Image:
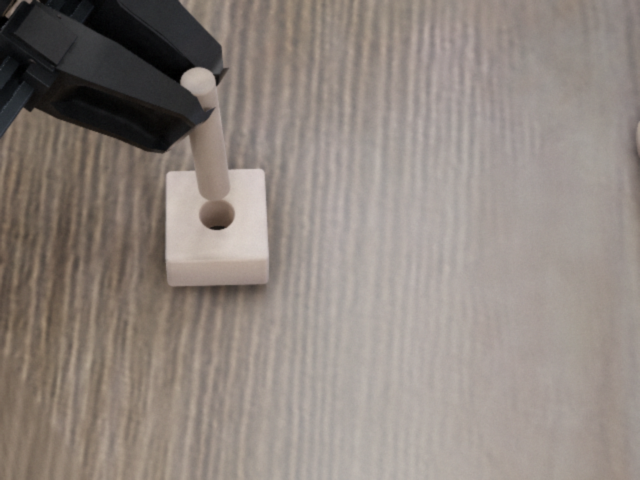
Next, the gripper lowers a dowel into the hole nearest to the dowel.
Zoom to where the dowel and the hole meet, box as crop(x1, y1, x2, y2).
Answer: crop(110, 80, 290, 260)
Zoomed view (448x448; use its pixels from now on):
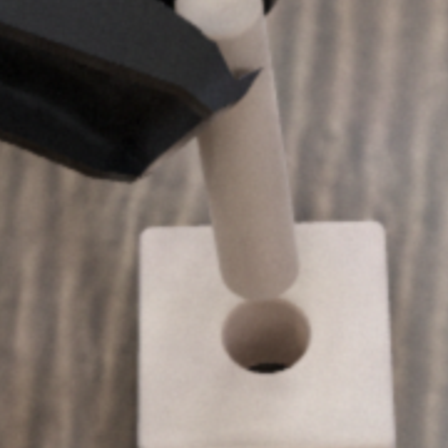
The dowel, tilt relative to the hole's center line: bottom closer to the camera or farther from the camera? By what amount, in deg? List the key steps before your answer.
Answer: Bottom at (259, 267)
30 mm back along its center line: (239, 111)
If it were straight, that would be at (253, 118)
The difference has a component of 7.6 px farther from the camera
At about 7.95 px/mm, that's 7.6 / 7.95 = 1.0 mm
Its top leans asin(1.0 / 30) = 2° that way, so its bottom points closer to the camera
Answer: closer, 2°
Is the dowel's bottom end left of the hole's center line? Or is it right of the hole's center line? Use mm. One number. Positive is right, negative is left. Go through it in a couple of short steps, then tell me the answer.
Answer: Bottom at (259, 267), hole at (266, 333)
Gap along the axis ≈ 14.6 mm
Pushed straight in, it lands at (262, 334)
Its miss has a component of 3.7 px left
Scale that way ≈ 8.81 px/mm
Offset = 3.7 / 8.81 = 0.4 mm
Answer: -0.4
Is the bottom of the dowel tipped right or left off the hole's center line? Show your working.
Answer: Bottom at (259, 267)
30 mm back along its center line: (239, 111)
If it were straight, that would be at (253, 118)
The difference has a component of 14.0 px left
At about 9.53 px/mm, that's 14.0 / 9.53 = 1.5 mm
Its top leans asin(1.5 / 30) = 3° that way, so its bottom points right
Answer: right
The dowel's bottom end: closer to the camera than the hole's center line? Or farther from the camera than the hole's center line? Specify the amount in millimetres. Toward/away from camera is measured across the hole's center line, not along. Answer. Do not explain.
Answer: closer, 0.2 mm
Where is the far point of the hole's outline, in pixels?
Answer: (264, 295)
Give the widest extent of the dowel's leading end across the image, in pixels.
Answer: 81 px
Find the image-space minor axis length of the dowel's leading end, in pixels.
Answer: 67 px
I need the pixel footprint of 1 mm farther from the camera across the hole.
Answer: 7.6
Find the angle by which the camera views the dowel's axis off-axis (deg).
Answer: 33°
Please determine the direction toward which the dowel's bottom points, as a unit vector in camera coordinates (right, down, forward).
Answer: [0.02, 0.52, 0.85]
